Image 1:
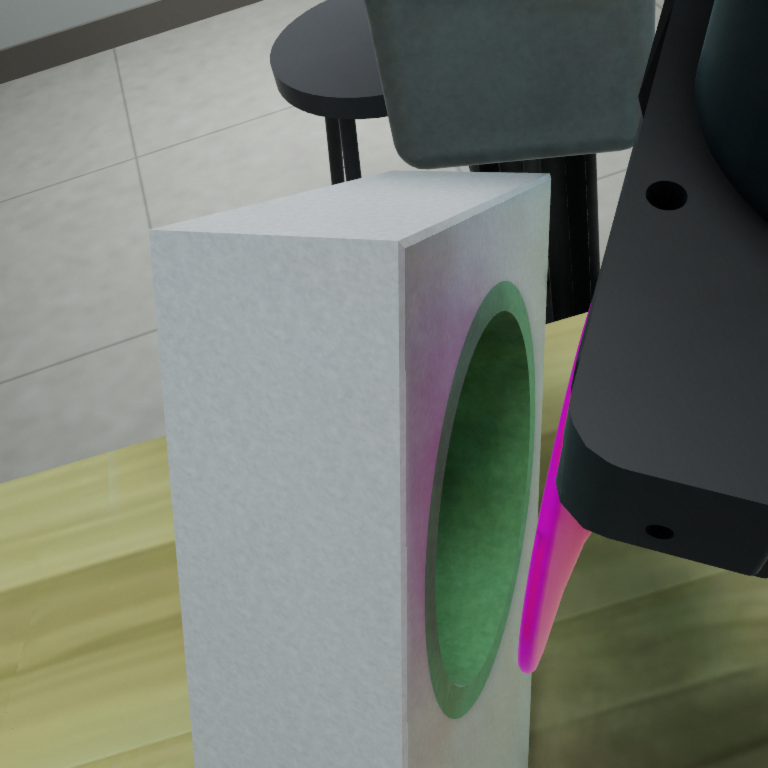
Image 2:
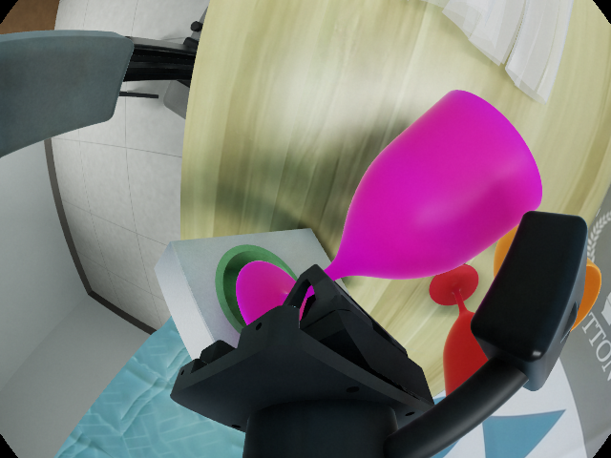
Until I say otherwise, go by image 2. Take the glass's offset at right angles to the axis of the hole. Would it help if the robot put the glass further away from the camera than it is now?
Yes
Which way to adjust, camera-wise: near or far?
Far.
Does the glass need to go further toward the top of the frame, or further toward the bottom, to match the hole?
Further toward the top
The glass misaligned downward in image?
Yes
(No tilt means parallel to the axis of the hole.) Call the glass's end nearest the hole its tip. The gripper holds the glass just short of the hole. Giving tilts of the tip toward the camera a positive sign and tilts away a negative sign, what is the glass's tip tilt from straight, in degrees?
+7°
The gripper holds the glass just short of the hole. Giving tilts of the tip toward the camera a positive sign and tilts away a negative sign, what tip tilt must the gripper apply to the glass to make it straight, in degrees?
-7°
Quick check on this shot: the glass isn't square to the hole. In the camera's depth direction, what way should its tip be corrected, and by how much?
Away from the camera, 7°
